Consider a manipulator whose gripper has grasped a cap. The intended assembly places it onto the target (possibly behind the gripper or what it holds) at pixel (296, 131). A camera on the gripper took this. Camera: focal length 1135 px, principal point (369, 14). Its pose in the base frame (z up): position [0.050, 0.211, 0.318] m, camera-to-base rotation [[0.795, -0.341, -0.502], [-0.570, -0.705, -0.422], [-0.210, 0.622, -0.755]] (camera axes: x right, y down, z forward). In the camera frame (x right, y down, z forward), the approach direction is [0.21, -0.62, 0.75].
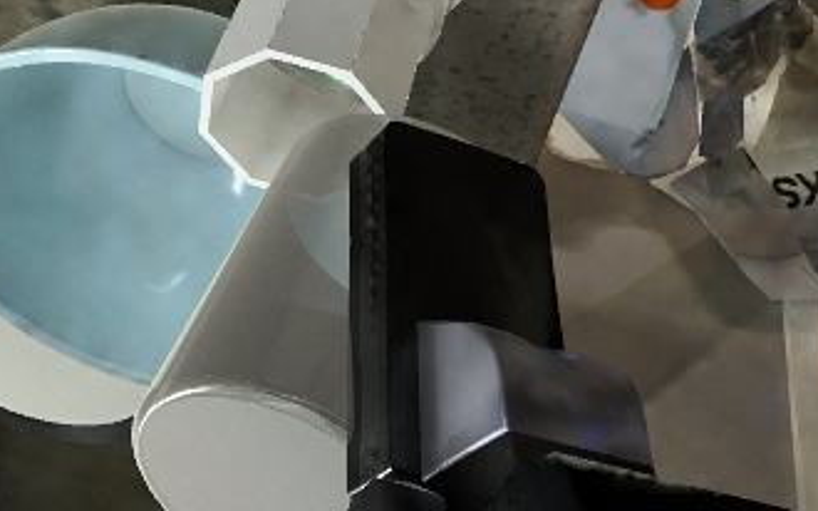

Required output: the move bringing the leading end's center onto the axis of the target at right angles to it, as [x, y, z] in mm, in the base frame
[-16.1, 9.5, 0.0]

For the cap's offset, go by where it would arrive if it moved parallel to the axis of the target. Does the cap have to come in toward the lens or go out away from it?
out

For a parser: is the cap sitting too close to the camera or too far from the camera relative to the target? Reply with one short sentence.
It is too close to the camera.

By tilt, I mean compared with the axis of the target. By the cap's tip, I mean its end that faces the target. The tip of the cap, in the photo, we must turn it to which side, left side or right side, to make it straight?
left

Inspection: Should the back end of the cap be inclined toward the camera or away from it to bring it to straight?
The back end should be inclined 3° away from the camera.

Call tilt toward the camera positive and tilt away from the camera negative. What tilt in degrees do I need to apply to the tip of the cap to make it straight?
+3°

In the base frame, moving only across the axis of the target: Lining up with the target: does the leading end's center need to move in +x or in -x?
-x

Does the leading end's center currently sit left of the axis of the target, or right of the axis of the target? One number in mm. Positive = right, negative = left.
17.9

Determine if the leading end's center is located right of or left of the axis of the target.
Right

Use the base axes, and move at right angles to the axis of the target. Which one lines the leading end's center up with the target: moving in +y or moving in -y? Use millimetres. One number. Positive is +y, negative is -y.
9.5

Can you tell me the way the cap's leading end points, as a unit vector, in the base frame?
[0.07, -0.15, -0.99]
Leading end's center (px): (407, 226)
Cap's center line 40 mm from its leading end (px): (279, 496)
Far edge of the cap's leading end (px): (375, 310)
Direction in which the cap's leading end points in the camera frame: [0.34, -0.53, 0.78]
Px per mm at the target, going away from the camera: 4.8
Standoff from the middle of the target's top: 15.1 mm
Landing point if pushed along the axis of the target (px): (427, 142)
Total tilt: 9°
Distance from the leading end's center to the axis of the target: 18.7 mm
